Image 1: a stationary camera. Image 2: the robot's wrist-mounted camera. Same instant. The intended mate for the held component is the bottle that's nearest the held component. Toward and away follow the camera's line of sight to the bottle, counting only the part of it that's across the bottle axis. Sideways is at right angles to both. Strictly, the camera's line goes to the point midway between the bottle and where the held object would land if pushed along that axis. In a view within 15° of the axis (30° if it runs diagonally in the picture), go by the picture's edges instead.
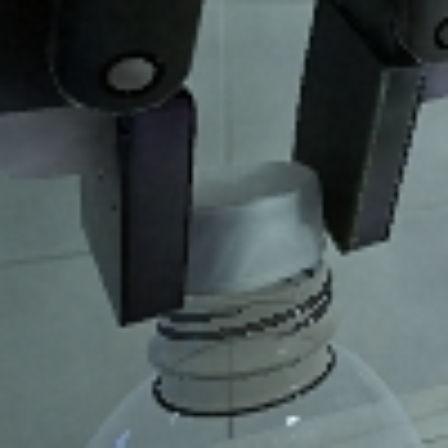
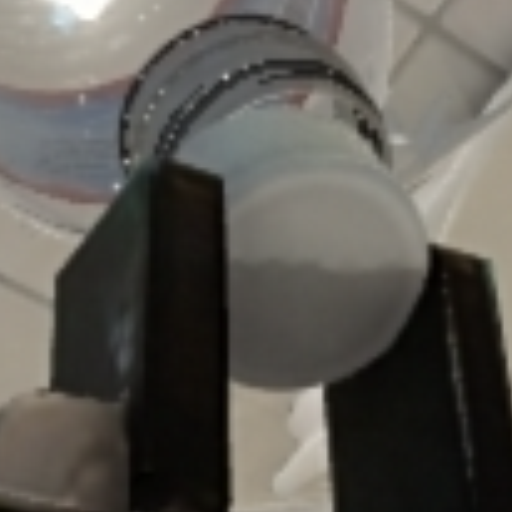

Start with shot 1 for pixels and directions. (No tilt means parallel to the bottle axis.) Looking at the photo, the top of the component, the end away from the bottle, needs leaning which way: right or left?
right
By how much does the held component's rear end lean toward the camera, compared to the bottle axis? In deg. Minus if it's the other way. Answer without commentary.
0
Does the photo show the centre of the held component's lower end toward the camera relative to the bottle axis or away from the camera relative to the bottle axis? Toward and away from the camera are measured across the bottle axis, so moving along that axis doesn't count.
toward
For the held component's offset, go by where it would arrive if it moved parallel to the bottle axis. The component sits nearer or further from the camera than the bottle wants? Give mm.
Nearer, 3 mm.
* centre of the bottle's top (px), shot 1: (247, 270)
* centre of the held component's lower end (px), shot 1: (237, 261)
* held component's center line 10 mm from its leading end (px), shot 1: (232, 199)
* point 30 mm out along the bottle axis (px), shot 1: (245, 87)
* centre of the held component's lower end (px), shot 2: (266, 224)
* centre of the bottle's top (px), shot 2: (287, 191)
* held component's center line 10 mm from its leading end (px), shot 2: (297, 269)
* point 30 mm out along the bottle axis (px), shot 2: (412, 342)
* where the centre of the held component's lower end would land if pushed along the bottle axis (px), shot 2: (256, 210)
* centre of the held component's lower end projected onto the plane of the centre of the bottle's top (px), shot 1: (238, 279)
